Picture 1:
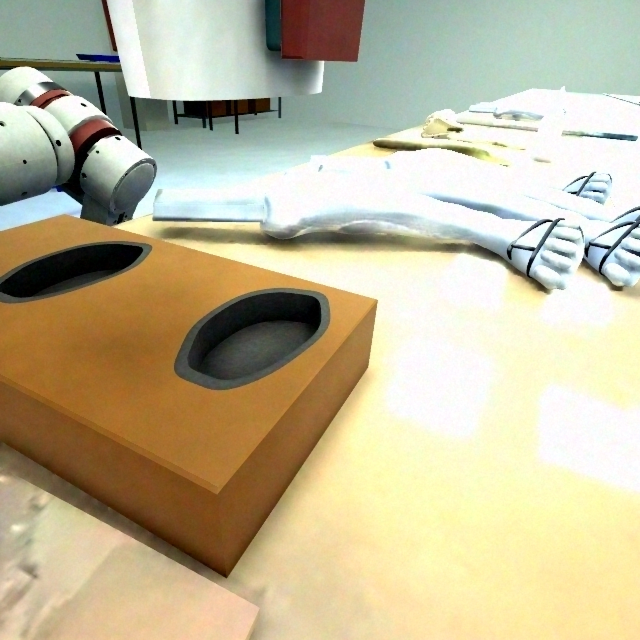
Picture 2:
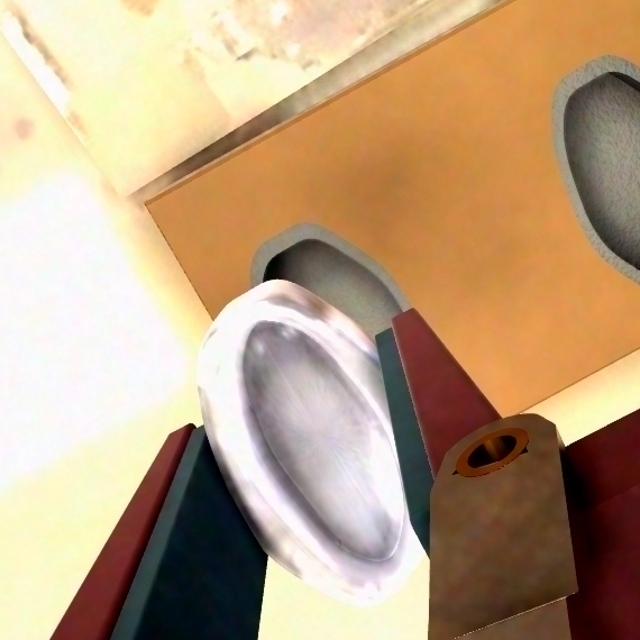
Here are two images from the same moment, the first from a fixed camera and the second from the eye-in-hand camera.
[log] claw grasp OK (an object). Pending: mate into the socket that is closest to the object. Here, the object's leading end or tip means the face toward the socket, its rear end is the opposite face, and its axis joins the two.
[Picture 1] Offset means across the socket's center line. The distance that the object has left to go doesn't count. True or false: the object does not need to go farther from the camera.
False
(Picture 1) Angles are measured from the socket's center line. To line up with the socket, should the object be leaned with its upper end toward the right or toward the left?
Its upper end should be leaned toward the right.
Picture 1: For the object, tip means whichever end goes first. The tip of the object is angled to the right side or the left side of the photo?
It is angled to the right side.
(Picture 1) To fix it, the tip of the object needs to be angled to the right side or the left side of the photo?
It needs to be angled to the left side.
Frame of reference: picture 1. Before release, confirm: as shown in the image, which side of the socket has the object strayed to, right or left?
Left
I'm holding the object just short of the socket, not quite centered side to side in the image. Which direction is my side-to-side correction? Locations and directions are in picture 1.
Rightward.
